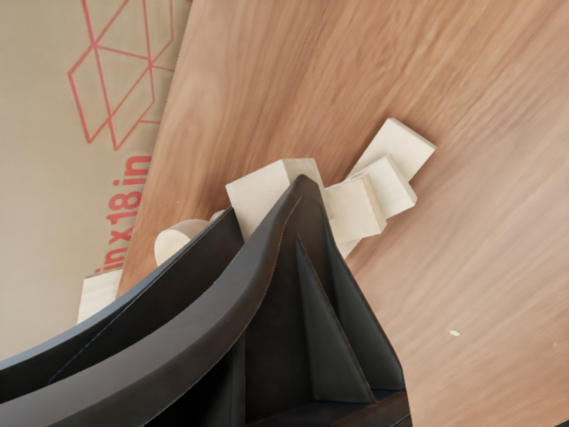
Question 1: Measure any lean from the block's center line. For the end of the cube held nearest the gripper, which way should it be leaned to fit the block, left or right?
right
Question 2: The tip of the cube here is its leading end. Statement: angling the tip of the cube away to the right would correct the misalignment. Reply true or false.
false
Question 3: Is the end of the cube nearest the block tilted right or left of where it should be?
right
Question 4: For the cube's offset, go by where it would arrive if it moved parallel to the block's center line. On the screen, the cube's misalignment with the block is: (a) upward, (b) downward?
(a) upward
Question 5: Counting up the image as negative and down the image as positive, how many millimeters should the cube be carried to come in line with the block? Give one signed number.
+10.8 mm
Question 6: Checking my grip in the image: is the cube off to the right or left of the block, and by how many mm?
Left, 17.3 mm
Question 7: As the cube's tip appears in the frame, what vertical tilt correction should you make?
Tip tilted up
